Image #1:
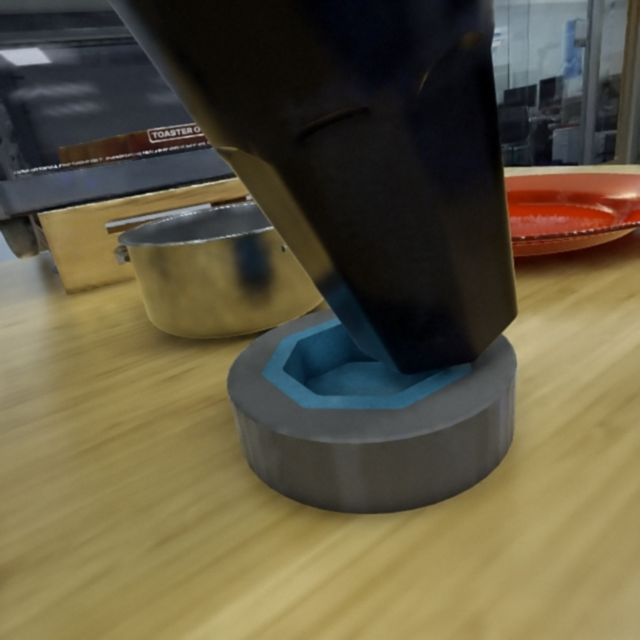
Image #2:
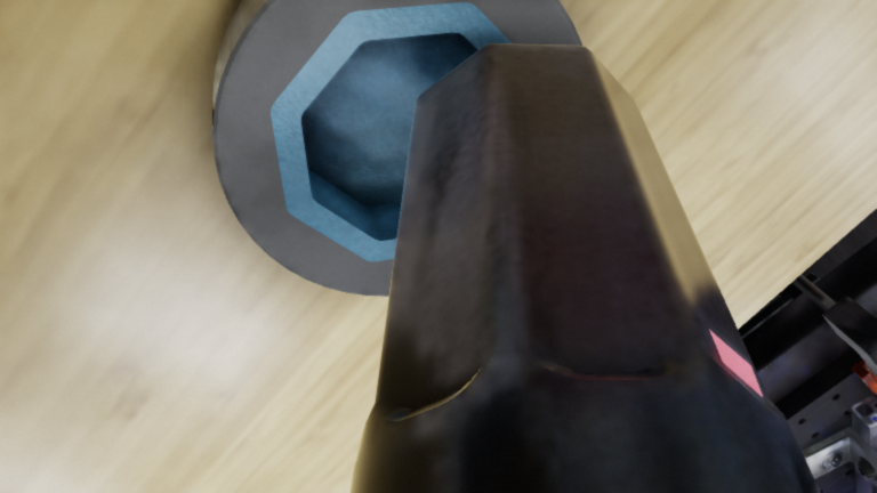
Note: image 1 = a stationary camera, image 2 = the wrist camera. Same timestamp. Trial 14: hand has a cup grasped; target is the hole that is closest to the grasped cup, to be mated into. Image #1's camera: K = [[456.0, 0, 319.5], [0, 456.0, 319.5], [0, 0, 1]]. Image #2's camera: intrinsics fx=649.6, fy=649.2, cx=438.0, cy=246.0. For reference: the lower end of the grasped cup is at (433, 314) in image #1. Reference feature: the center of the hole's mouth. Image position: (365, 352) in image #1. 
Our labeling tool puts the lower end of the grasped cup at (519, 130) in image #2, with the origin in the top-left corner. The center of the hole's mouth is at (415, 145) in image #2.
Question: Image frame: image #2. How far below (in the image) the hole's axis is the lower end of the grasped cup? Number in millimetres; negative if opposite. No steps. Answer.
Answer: -5.8
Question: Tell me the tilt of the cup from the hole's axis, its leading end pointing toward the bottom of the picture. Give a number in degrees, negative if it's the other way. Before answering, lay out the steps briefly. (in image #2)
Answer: Leading end at (519, 130)
50 mm back along its center line: (544, 312)
If it were straight, that would be at (623, 245)
The difference has a component of 69.5 px toward the bottom of the picture
At about 4.37 px/mm, that's 69.5 / 4.37 = 15.9 mm
Its tail end leans asin(15.9 / 50) = 19° that way, so its leading end points toward the top of the picture
Answer: -19
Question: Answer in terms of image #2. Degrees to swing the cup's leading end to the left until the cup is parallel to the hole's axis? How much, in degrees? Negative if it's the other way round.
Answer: 14
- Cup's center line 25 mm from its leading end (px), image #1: (410, 255)
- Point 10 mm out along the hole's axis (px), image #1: (362, 325)
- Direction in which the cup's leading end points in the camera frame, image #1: [0.41, 0.70, 0.58]
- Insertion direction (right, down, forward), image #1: [0.13, 0.92, 0.38]
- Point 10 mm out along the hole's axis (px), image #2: (425, 163)
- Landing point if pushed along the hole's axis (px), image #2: (504, 113)
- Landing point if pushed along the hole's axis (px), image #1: (434, 343)
